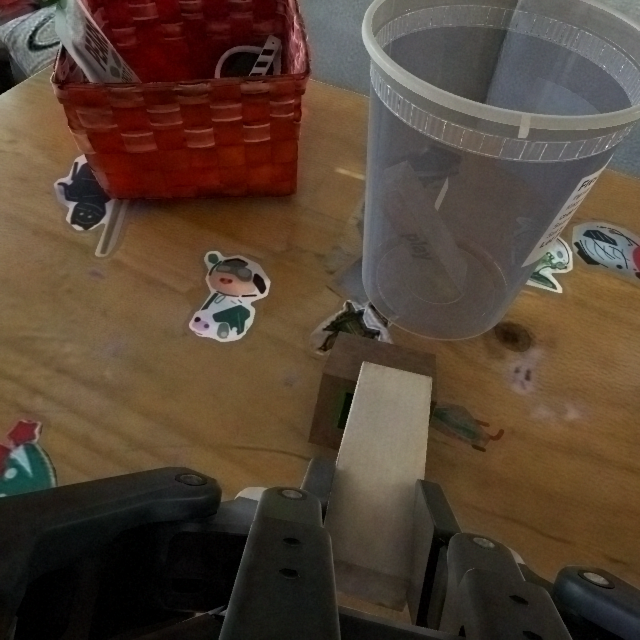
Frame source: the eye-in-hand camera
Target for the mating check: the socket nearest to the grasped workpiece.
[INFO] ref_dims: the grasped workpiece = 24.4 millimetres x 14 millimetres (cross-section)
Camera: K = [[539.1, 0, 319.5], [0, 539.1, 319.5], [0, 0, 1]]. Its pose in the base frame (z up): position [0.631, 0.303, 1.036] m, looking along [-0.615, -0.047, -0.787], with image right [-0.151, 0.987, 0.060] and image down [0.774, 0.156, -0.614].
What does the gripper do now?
Swing the grasped workpiece's back end 13.3° closer to the camera, pivoting on its leading end. Shift the grasped workpiece 5 mm left and 18 mm farther from the camera. Then push it straight in.

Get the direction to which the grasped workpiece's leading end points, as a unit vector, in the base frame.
[-0.95, 0.10, -0.30]

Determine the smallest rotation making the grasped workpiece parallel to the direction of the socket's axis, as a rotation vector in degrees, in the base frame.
[-1, -13, 0]

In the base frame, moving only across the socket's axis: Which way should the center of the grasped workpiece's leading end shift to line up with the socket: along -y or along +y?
-y

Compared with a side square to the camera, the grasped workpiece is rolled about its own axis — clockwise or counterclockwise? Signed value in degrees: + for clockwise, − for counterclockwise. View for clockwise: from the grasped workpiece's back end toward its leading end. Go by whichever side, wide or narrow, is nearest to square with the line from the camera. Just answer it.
3.5

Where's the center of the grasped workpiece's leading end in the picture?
(393, 383)

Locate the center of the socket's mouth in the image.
(374, 418)

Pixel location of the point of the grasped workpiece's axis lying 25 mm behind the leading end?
(384, 433)

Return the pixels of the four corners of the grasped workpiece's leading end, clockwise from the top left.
(362, 360), (432, 376), (423, 406), (356, 390)

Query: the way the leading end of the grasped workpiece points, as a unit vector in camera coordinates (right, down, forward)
[0.22, -0.53, 0.82]

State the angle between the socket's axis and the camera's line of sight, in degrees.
30.0

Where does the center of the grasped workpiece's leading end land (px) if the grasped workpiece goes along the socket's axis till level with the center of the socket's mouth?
(394, 378)

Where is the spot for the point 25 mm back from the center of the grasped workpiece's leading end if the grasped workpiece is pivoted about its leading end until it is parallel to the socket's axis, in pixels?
(389, 419)

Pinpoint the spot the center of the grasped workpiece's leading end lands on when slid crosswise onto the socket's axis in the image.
(373, 425)
